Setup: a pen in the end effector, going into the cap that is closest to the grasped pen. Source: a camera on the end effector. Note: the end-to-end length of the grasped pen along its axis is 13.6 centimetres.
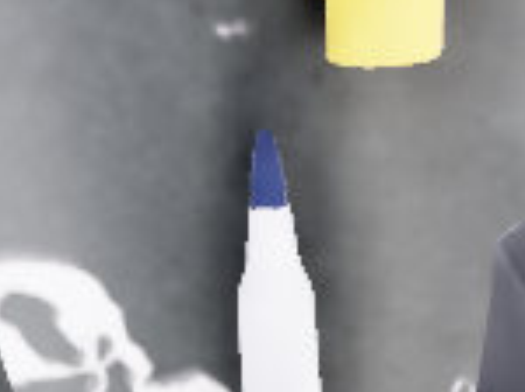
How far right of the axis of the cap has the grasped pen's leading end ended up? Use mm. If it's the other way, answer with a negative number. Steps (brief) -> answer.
Leading end at [263, 128], cap at [384, 56]
Gap along the axis ≈ 5.8 mm
Pushed straight in, it lands at [260, 66]
Its miss has a component of 124.1 px left
Scale that way ≈ 10.46 px/mm
Offset = 124.1 / 10.46 = 11.9 mm
So: -11.9

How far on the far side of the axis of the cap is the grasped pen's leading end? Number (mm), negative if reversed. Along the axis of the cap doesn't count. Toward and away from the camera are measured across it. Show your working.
Leading end at [263, 128], cap at [384, 56]
Gap along the axis ≈ 5.8 mm
Pushed straight in, it lands at [260, 66]
Its miss has a component of 2.5 px toward the camera
Scale that way ≈ 1.93 px/mm
Offset = 2.5 / 1.93 = 1.3 mm
So: -1.3

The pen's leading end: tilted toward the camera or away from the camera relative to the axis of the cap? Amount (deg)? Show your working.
Leading end at [263, 128]
20 mm back along its center line: [277, 326]
If it were straight, that would be at [274, 319]
The difference has a component of 7.6 px toward the camera
At about 3.55 px/mm, that's 7.6 / 3.55 = 2.1 mm
Its rear end leans asin(2.1 / 20) = 6° that way, so its leading end points away from the camera
So: away, 6°

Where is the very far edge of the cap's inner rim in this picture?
[381, 47]

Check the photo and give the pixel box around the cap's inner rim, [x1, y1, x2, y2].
[335, 47, 433, 65]

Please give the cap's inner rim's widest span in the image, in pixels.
98 px

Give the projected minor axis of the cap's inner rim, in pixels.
18 px

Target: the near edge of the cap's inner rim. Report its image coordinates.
[386, 65]

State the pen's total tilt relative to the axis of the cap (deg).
6°
